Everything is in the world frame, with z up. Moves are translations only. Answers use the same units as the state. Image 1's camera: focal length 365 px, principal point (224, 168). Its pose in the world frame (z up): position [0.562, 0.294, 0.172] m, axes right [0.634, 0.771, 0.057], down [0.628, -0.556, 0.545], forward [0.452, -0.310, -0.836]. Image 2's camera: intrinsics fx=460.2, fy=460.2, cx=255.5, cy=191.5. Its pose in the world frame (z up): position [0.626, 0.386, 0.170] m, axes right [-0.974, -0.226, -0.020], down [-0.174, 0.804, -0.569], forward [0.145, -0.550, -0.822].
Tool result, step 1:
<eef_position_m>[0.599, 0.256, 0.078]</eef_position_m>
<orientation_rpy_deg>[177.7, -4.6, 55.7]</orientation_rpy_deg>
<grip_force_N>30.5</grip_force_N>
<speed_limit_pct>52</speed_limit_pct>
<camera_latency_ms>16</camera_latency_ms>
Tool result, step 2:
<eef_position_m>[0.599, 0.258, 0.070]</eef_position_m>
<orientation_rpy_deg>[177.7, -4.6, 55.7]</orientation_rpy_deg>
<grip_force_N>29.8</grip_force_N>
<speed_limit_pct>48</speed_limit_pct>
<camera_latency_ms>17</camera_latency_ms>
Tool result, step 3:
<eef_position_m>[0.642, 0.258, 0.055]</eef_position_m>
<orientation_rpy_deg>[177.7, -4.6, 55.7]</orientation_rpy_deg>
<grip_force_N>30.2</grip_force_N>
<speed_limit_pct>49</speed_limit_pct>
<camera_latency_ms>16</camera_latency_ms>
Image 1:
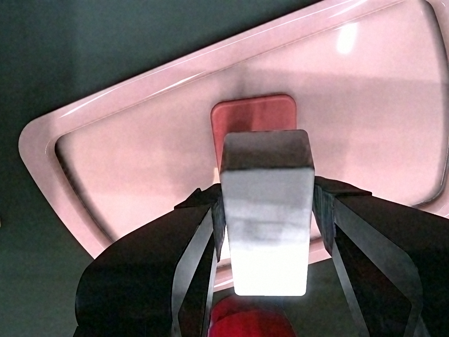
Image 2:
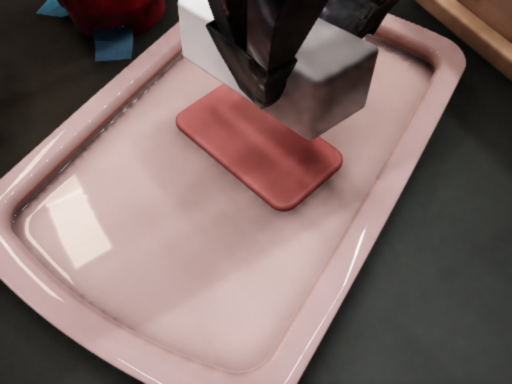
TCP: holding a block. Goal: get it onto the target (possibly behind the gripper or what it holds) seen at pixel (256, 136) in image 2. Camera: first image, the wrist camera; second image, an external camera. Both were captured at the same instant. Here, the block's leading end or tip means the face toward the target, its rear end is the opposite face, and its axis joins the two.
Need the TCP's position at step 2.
[0.599, 0.258, 0.070]

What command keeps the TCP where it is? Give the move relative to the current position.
[0.000, 0.000, 0.000]

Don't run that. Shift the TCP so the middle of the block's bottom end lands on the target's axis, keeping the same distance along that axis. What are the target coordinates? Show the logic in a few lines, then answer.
Now at [0.642, 0.258, 0.055]
Move by [0.007, -0.004, 0.000]
x: 0.642 + 0.007 = 0.649
y: 0.258 - 0.004 = 0.254
z: 0.055 + 0.000 = 0.055
So: [0.649, 0.254, 0.055]

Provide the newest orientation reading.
[177.7, -4.6, 55.7]
